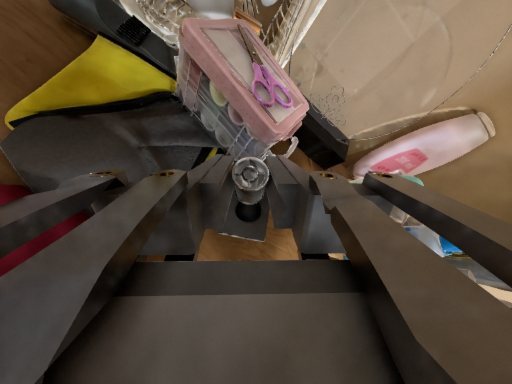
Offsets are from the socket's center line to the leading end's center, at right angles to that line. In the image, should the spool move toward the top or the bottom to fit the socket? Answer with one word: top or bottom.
bottom
